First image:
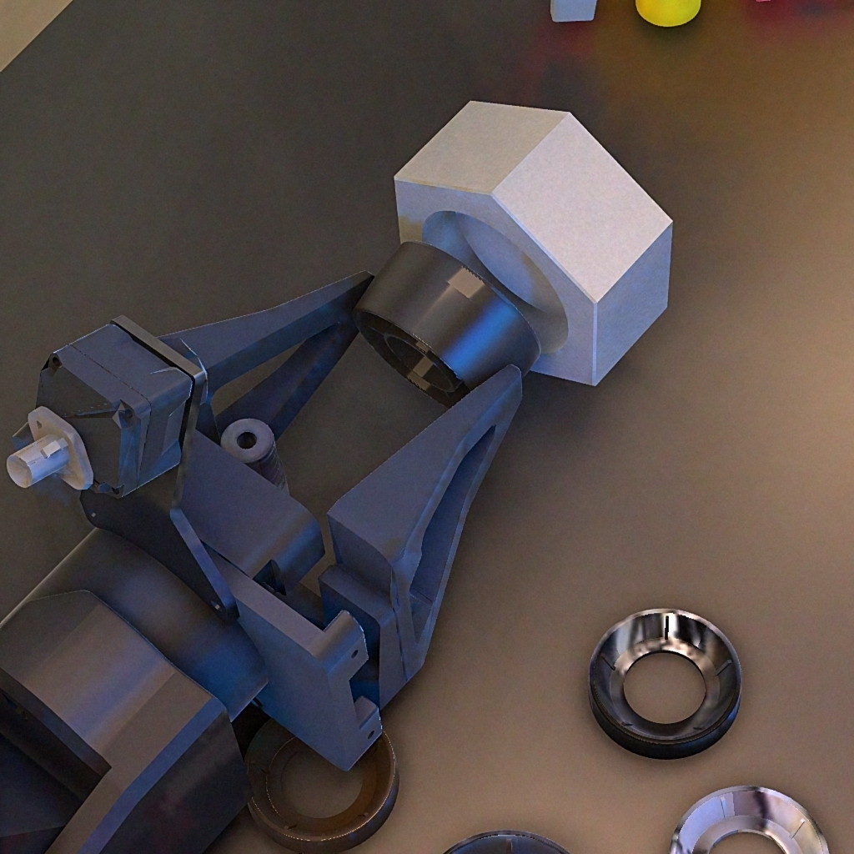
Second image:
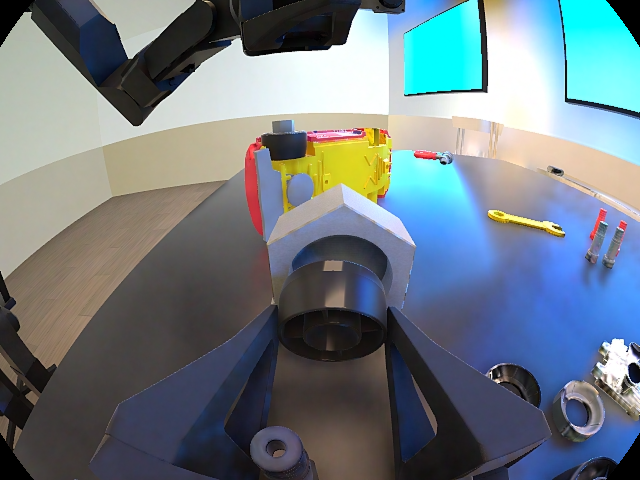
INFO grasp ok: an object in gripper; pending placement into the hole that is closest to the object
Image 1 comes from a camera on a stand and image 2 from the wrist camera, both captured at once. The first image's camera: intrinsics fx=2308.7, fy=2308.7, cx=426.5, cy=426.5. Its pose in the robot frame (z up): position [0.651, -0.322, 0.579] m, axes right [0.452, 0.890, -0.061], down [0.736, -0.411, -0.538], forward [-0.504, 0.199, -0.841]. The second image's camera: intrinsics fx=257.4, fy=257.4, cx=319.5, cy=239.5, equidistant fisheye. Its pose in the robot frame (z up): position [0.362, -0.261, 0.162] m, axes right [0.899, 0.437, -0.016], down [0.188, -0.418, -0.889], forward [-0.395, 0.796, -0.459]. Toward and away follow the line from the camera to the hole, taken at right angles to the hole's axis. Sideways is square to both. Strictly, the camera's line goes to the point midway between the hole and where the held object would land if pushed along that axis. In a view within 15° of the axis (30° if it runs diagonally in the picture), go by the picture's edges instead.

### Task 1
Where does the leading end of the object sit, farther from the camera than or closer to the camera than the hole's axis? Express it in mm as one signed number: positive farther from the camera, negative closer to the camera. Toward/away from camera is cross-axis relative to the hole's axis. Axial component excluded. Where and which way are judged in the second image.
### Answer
4.1
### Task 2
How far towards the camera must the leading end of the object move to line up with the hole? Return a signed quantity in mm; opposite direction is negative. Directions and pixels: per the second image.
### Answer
4.1
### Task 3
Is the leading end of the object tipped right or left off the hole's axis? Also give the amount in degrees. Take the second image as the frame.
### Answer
1° right
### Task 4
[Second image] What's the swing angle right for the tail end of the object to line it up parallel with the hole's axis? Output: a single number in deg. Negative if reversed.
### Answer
1
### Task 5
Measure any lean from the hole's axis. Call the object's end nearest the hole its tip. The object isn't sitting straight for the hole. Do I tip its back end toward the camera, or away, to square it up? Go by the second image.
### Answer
Toward
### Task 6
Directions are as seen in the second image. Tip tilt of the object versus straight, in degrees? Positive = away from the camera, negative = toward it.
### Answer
-11°
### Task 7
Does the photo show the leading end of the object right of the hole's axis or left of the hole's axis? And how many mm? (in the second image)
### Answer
3.8 mm left
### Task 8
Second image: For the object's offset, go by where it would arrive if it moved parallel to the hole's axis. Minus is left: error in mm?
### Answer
-3.8 mm
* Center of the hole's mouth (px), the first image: [494, 283]
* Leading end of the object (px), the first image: [471, 298]
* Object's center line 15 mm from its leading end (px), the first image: [436, 341]
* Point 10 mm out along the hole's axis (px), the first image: [470, 308]
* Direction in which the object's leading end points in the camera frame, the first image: [0.62, -0.76, 0.21]
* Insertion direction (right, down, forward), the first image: [0.63, -0.67, 0.38]
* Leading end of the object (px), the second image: [332, 296]
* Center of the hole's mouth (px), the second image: [340, 282]
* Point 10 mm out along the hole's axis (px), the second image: [341, 295]
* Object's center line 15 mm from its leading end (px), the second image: [332, 323]
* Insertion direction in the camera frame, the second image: [0.04, -0.46, 0.89]
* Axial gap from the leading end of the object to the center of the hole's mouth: 5.1 mm
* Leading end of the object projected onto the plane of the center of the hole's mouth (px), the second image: [332, 289]
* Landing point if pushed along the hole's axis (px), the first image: [483, 286]
